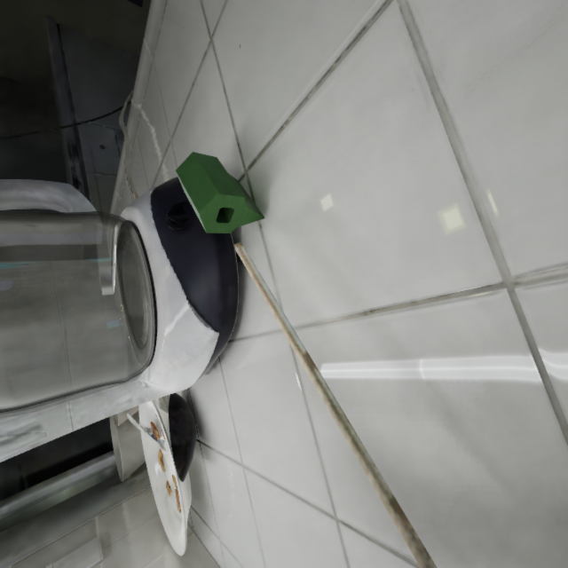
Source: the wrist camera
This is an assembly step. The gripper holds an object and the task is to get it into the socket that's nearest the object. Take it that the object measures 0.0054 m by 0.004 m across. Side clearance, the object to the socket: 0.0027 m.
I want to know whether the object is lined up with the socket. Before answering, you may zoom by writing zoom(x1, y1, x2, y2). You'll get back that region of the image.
zoom(180, 180, 300, 300)
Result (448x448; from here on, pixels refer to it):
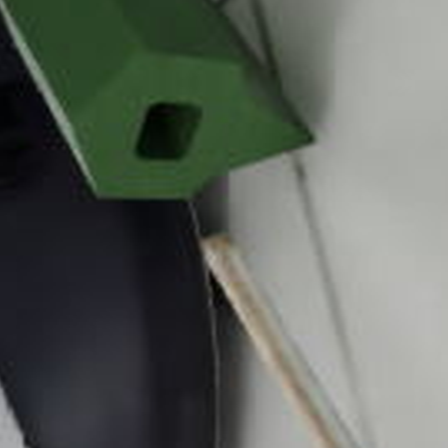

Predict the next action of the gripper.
Turn the object 27 degrees clockwise, as seen from its tail end. Shift the object 2.5 mm right. Then slide it straight in.

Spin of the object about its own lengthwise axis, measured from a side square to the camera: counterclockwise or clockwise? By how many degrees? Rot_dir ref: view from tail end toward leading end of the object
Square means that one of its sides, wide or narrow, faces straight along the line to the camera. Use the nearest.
Hard to tell from this view: probably between 27 degrees clockwise and 3 degrees counterclockwise. I'd look again from closer, or from another side.
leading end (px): (218, 247)
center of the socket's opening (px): (168, 132)
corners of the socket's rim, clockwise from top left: (150, 100), (206, 105), (184, 161), (130, 158)
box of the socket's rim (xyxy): [130, 100, 206, 161]
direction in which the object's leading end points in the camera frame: [-0.48, -0.75, 0.46]
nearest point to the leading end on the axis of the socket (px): (237, 244)
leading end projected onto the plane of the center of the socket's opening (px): (150, 134)
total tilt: 1 degree
